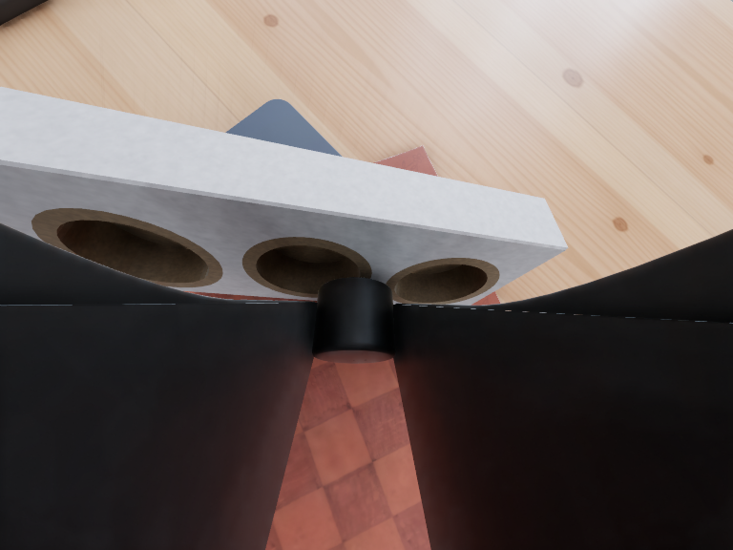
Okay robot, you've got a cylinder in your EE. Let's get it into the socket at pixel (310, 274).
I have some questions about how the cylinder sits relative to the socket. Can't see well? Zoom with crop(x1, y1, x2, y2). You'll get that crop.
crop(210, 160, 470, 420)
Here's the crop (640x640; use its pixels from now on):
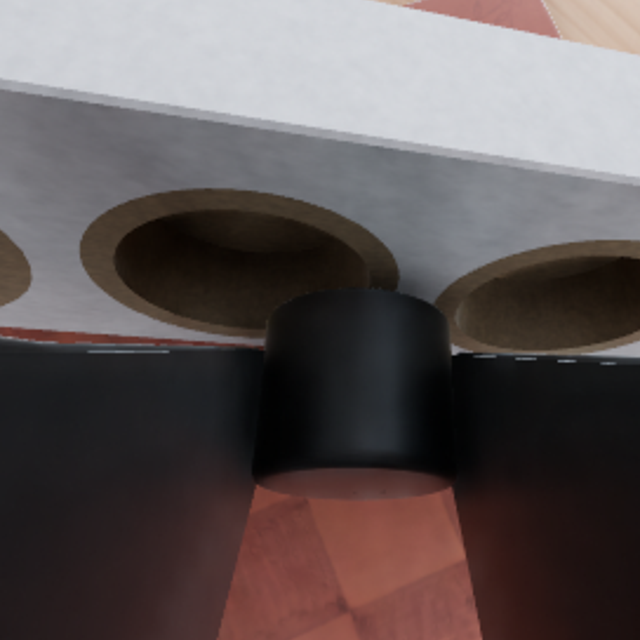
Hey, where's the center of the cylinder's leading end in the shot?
(358, 328)
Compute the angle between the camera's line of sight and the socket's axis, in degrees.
63 degrees
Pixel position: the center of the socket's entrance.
(246, 280)
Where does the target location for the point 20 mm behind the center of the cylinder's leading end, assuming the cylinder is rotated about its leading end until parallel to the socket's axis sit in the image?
(358, 456)
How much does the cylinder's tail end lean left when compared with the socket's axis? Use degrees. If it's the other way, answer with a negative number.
1
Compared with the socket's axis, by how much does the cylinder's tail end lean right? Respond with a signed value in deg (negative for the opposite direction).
-1
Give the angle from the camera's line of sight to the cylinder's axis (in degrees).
66 degrees
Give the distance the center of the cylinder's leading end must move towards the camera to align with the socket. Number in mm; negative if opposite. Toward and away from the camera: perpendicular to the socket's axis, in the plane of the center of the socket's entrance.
11.3
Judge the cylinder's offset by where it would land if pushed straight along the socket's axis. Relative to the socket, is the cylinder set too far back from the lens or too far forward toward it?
Too far back from the lens, 11.3 mm.
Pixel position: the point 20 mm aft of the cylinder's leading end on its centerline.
(355, 456)
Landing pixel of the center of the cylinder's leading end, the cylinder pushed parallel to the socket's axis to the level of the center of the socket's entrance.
(358, 318)
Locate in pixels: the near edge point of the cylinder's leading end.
(368, 286)
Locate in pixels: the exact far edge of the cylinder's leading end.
(350, 360)
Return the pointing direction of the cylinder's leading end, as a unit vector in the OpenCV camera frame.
[0.00, -0.88, 0.47]
